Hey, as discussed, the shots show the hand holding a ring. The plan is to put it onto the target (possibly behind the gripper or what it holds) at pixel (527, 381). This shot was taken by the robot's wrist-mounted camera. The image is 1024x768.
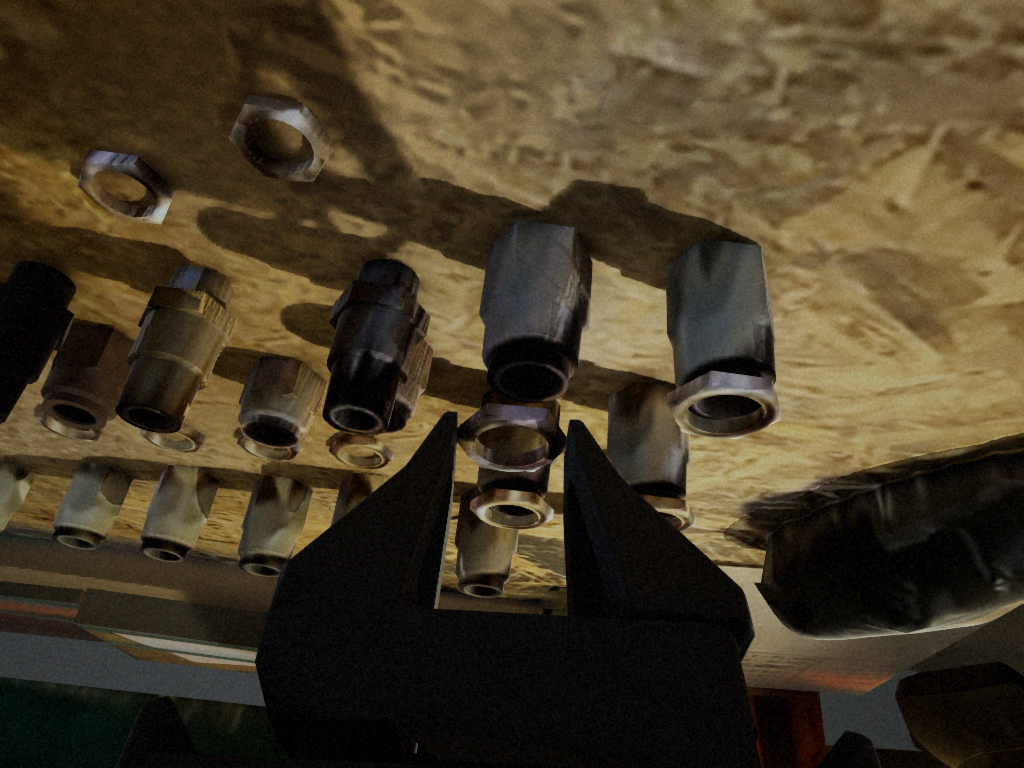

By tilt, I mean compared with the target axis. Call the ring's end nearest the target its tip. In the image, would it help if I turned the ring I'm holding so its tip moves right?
Yes
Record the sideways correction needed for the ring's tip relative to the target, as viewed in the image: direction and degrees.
Right, 3°
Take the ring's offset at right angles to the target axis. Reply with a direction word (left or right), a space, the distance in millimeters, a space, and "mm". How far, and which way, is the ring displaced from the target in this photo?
left 2.6 mm
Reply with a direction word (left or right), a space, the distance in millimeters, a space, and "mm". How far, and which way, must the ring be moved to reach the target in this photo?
right 2.6 mm
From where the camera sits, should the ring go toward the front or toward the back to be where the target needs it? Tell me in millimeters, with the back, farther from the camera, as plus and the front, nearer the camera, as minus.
-8.7 mm
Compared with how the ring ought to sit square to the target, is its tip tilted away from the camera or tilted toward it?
Away from the camera
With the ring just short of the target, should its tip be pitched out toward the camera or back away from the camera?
Out toward the camera
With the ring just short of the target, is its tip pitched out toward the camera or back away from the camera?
Back away from the camera
